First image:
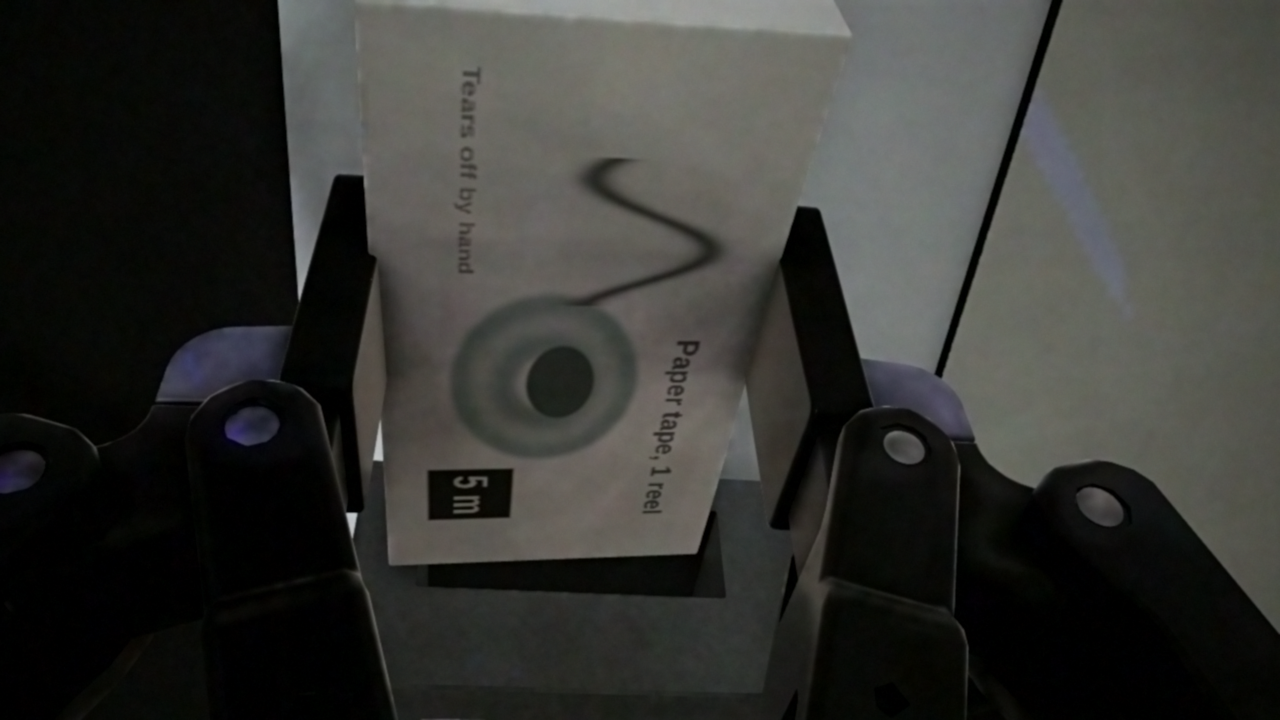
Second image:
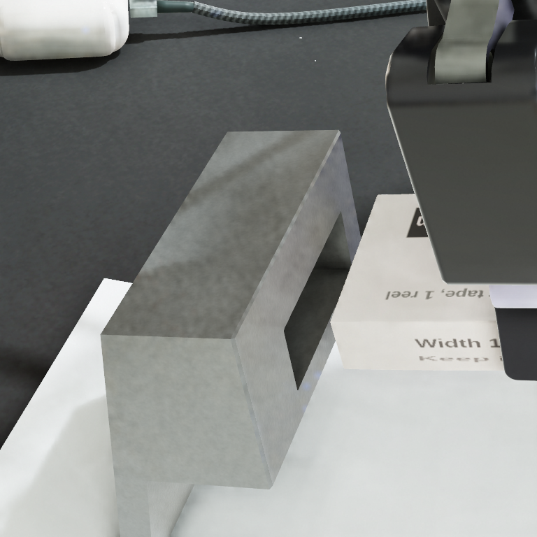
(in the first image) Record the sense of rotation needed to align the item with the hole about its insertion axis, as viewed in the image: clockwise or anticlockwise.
clockwise
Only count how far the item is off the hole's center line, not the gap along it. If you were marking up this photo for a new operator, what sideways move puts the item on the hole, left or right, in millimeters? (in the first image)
Right, 5.6 mm
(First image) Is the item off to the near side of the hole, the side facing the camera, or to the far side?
near
